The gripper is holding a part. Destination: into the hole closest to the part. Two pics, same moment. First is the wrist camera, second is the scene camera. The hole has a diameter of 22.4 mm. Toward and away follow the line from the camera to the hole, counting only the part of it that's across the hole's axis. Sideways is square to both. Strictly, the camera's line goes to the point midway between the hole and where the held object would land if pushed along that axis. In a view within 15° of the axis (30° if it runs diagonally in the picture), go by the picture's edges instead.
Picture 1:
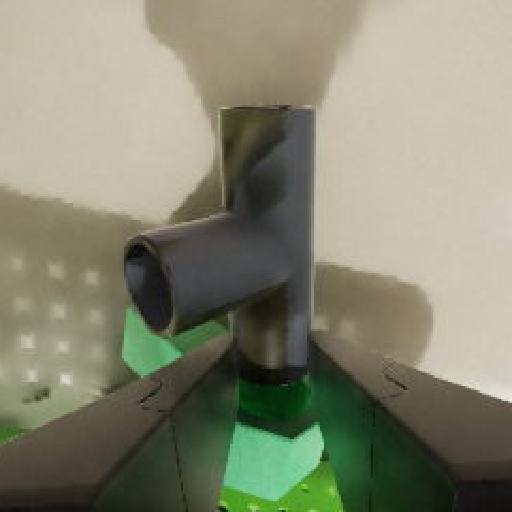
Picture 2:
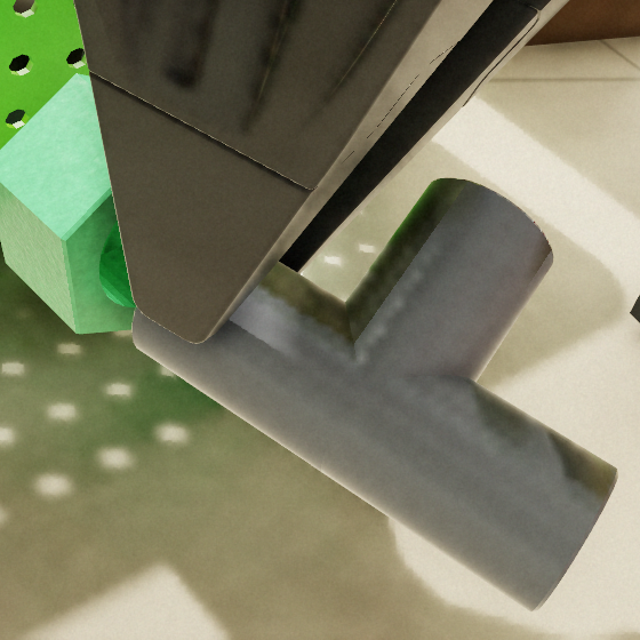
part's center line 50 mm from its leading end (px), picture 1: (268, 176)
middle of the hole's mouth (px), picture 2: (166, 243)
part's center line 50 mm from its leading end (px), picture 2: (476, 477)
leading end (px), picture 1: (272, 363)
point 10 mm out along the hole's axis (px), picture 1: (277, 356)
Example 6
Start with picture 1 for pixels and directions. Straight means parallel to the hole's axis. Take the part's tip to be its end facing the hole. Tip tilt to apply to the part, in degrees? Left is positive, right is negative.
+14°
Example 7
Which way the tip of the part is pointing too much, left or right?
It points too much to the right.
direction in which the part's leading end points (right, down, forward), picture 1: [0.02, 0.94, 0.35]
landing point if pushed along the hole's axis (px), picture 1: (268, 377)
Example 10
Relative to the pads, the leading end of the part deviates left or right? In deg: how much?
left, 2°
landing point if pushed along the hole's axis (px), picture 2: (160, 269)
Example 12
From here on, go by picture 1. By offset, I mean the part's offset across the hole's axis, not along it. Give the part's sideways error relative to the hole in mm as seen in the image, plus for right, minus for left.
-0.9 mm
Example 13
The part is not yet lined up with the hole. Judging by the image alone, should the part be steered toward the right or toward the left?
Toward the right
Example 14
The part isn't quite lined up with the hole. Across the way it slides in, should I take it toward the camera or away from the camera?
toward
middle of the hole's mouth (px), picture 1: (269, 388)
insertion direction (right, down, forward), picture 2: [-0.71, -0.56, 0.43]
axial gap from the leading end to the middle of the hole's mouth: 4.7 mm
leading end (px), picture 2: (180, 287)
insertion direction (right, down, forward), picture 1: [-0.22, 0.91, 0.35]
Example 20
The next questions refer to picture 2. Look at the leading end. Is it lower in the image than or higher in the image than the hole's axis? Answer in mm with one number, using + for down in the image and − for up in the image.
3.5
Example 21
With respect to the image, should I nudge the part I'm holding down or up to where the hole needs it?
up
